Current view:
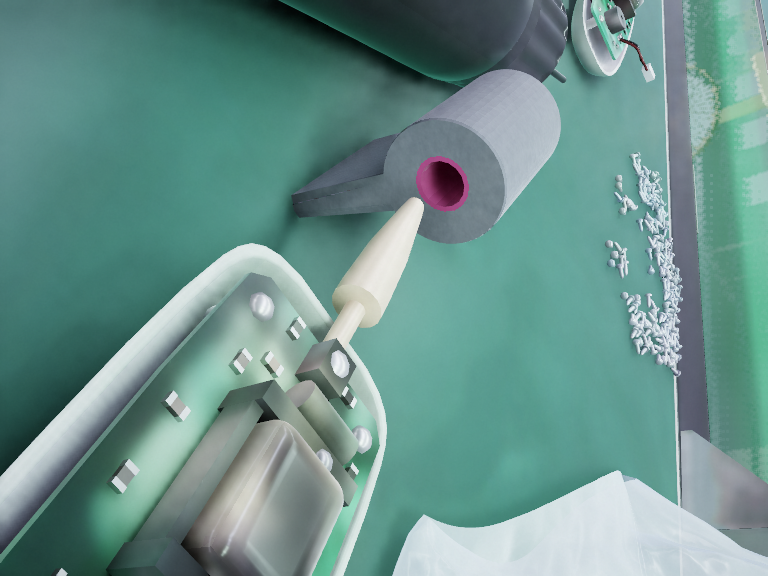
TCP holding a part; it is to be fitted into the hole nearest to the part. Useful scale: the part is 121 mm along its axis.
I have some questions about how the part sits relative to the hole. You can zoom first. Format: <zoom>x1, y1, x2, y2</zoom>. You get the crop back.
<zoom>280, 110, 500, 330</zoom>
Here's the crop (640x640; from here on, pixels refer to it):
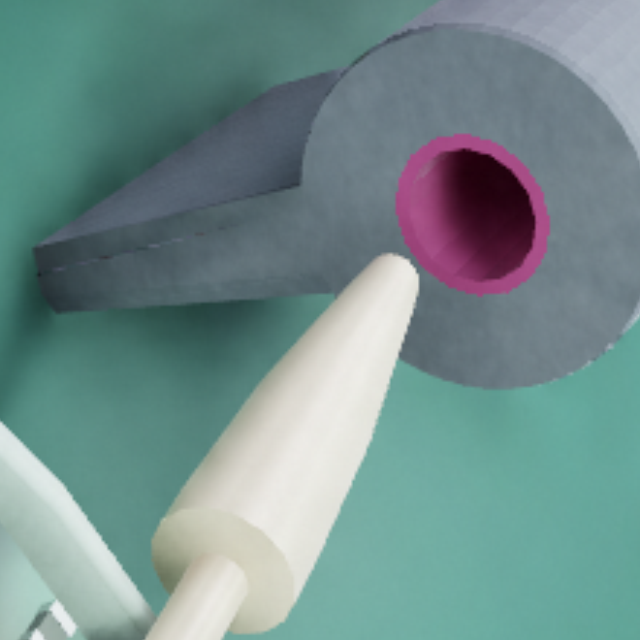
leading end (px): [394, 277]
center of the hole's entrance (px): [471, 216]
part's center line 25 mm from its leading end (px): [218, 579]
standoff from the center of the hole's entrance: 9 mm
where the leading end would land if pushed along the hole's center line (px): [463, 213]
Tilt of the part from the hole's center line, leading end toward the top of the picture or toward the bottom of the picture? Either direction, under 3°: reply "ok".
up
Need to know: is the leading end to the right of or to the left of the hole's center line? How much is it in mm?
0 mm
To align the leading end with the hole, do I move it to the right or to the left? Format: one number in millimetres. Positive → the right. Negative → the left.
0
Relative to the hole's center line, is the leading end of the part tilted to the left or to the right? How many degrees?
left, 6°
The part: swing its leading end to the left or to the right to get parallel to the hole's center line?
right
